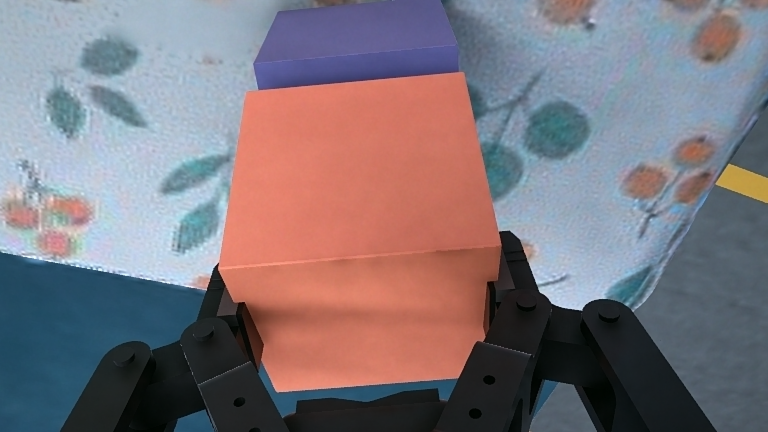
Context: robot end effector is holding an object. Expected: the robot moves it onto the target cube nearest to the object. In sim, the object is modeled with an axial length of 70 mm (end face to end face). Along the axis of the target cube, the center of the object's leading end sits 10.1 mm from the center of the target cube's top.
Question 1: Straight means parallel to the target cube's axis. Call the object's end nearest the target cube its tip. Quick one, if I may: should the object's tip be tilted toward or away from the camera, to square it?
Away
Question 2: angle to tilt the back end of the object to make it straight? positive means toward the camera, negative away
+16°
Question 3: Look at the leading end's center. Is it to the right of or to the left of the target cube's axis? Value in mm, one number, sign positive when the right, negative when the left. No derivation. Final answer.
-0.2
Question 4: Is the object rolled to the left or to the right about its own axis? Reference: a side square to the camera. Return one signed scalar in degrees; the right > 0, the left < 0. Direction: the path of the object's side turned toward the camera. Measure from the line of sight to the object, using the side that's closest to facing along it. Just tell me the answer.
-4
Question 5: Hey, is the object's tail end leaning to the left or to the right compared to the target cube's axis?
Right
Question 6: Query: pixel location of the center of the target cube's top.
(365, 147)
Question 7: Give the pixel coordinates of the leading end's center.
(365, 159)
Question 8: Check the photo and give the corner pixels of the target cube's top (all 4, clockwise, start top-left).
(252, 62), (458, 43), (462, 219), (287, 233)
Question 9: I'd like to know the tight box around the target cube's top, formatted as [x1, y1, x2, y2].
[252, 43, 462, 233]
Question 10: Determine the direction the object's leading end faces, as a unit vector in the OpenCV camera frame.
[-0.05, -0.76, 0.65]
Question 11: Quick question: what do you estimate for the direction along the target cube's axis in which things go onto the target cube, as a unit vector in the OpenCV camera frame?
[-0.02, -0.54, 0.84]
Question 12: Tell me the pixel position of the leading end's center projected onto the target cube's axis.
(365, 159)
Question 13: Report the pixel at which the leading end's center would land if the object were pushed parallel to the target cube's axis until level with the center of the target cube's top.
(365, 147)
